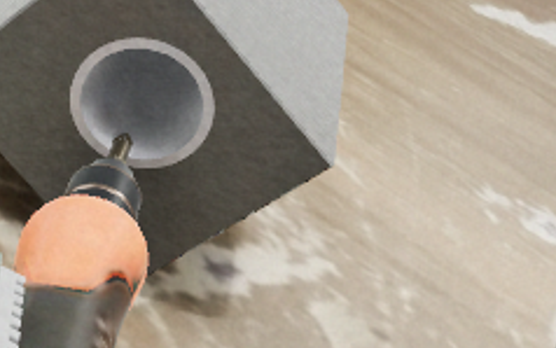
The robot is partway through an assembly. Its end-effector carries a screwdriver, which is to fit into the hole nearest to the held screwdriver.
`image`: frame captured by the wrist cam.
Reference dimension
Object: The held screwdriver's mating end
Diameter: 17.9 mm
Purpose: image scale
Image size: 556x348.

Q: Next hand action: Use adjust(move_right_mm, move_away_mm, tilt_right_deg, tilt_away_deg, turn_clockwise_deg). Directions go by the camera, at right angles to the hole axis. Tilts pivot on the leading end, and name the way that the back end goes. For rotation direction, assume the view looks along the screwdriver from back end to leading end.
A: adjust(0.8, -4.1, 0, -1, 0)

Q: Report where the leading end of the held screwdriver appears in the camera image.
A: (125, 134)

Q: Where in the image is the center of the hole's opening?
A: (141, 105)

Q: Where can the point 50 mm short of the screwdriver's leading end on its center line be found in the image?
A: (58, 326)

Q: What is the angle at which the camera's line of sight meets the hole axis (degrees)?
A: 29°

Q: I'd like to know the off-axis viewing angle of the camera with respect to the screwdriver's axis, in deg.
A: 31°

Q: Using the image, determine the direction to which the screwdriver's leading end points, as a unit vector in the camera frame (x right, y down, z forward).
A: [0.25, -0.58, 0.78]

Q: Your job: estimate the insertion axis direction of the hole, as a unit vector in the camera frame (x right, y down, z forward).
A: [0.24, -0.56, 0.79]

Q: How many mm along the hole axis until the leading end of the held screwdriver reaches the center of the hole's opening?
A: 2.9 mm

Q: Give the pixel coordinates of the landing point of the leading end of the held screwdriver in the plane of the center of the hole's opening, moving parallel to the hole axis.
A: (128, 125)
